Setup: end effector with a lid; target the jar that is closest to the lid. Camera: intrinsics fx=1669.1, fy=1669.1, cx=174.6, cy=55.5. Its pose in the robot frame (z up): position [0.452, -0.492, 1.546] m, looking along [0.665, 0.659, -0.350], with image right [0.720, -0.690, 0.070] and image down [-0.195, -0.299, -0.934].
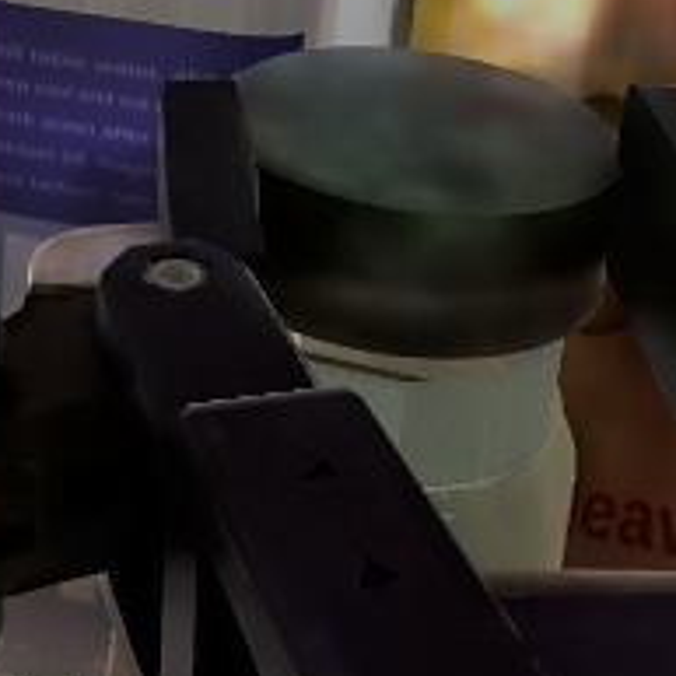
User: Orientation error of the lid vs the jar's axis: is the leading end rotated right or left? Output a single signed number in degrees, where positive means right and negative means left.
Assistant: 0

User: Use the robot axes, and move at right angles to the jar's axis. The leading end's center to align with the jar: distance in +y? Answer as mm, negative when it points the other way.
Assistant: 1

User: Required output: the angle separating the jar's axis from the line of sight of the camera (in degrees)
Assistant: 62 degrees

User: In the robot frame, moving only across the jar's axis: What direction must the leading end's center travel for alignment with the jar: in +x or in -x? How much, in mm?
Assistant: +x, 2 mm

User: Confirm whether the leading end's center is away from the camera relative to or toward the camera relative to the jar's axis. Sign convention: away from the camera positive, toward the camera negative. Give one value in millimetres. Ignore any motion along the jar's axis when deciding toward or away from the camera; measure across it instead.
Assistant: -2

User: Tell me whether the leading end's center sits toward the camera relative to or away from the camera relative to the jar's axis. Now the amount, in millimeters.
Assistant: toward, 2 mm

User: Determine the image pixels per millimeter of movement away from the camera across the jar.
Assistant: 4.2

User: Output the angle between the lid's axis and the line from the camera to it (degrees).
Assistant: 64 degrees

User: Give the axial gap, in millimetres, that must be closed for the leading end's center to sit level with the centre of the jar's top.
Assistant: 6 mm

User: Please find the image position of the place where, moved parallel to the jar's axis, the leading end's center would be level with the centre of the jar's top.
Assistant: (388, 302)

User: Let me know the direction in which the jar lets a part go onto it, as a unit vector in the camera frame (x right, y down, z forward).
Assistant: [-0.07, 0.93, 0.35]

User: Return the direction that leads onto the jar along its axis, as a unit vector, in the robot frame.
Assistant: [0.00, 0.00, -1.00]

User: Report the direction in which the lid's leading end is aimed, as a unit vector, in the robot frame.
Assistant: [-0.01, 0.00, -1.00]

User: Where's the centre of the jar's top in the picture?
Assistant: (390, 294)

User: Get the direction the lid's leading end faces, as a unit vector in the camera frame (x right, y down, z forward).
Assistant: [-0.08, 0.94, 0.34]

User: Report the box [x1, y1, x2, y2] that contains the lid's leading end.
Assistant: [192, 168, 602, 360]

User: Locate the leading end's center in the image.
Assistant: (395, 253)

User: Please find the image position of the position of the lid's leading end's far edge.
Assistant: (405, 172)
